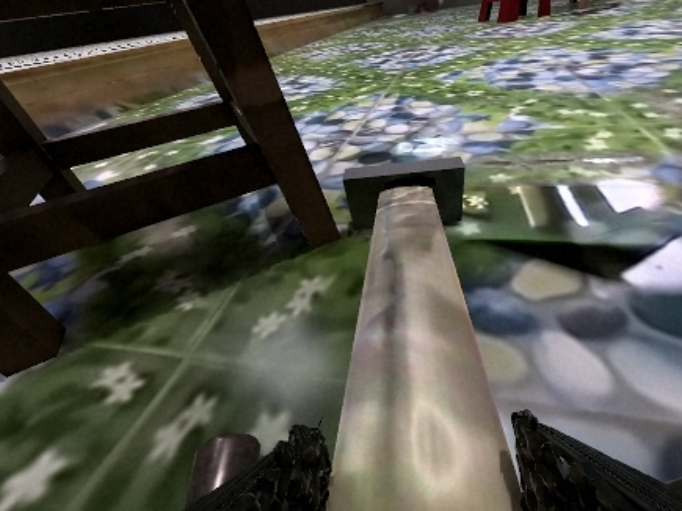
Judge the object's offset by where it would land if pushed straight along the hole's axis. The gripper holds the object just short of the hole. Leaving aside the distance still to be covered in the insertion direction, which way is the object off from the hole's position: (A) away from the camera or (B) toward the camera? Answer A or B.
A

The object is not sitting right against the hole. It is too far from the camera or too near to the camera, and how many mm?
Too far from the camera, by 4.1 mm.

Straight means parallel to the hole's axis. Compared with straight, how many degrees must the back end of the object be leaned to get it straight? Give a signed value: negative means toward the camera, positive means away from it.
+11.1°

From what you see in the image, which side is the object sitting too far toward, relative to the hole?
The left

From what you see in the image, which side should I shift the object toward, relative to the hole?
The right
